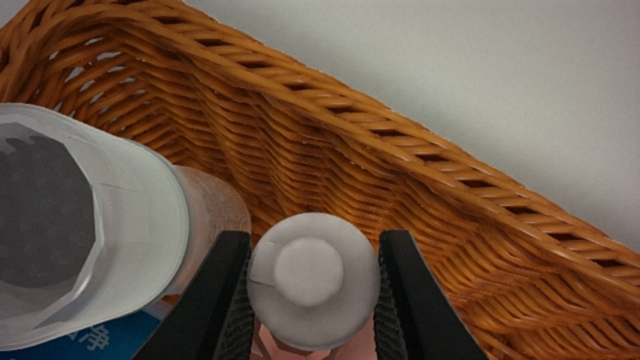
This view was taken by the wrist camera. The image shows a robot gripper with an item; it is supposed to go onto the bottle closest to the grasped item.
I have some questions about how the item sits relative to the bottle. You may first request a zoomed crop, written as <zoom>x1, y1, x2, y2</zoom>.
<zoom>120, 60, 420, 360</zoom>
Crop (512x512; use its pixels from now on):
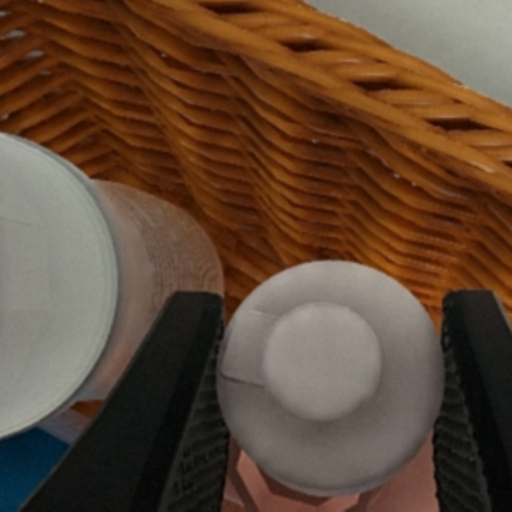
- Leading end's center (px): (333, 390)
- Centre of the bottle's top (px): (304, 461)
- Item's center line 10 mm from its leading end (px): (331, 375)
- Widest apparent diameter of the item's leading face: 208 px
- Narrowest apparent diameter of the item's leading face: 205 px
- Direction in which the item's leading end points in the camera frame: [0.02, 0.34, 0.94]
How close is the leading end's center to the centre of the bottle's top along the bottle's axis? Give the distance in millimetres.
Unclear from nearly end-on: about 0 to 12 mm. A side view would settle it.
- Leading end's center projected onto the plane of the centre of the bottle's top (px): (334, 386)
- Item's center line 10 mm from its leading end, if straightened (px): (330, 398)
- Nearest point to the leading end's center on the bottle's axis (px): (301, 469)
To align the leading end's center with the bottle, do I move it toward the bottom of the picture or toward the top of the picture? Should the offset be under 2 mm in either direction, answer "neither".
Down
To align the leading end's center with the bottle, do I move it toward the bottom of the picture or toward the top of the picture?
Down
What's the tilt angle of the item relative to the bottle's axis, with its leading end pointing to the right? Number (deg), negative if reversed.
0
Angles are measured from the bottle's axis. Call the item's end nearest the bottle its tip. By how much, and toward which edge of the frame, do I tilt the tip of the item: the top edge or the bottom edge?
15° toward the top edge
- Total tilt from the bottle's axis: 15 degrees
